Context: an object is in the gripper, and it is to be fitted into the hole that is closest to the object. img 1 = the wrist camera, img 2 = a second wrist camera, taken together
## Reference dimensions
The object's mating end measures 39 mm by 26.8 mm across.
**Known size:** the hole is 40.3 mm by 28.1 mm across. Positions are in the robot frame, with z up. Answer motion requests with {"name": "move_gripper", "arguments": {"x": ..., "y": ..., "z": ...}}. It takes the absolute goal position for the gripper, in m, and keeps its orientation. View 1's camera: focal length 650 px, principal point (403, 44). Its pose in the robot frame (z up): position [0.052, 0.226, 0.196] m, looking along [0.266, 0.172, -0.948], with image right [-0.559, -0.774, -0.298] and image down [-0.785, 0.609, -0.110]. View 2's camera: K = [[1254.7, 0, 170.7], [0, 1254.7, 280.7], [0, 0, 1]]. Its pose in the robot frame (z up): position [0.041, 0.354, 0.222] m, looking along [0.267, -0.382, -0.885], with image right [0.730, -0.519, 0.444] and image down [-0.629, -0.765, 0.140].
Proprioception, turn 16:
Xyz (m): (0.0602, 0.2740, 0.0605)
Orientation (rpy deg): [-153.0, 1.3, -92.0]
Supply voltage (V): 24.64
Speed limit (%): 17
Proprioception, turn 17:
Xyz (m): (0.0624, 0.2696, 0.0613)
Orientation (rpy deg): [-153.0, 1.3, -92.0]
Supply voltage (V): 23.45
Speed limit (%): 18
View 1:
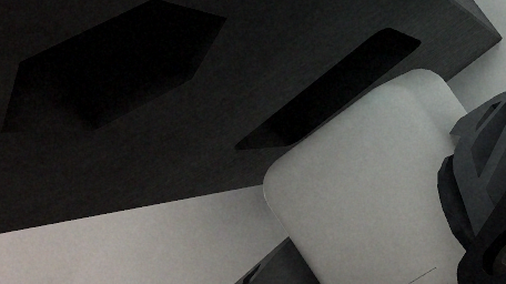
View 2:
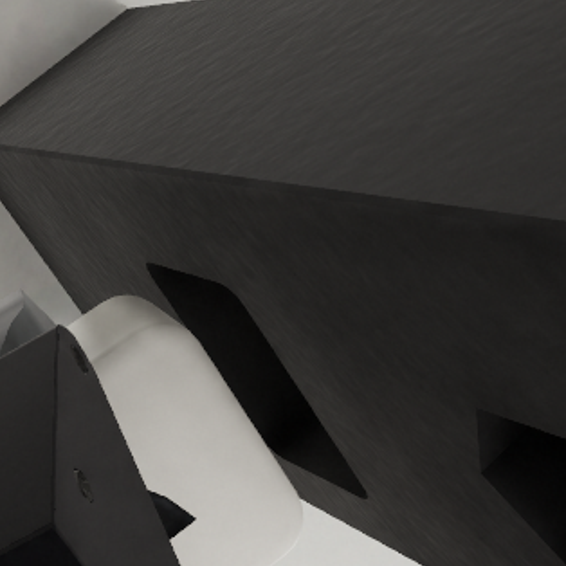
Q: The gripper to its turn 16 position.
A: {"name": "move_gripper", "arguments": {"x": 0.0602, "y": 0.2740, "z": 0.0605}}
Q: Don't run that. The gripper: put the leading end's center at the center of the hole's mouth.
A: {"name": "move_gripper", "arguments": {"x": 0.0676, "y": 0.2688, "z": 0.0610}}
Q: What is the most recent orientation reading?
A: [-153.0, 1.3, -92.0]
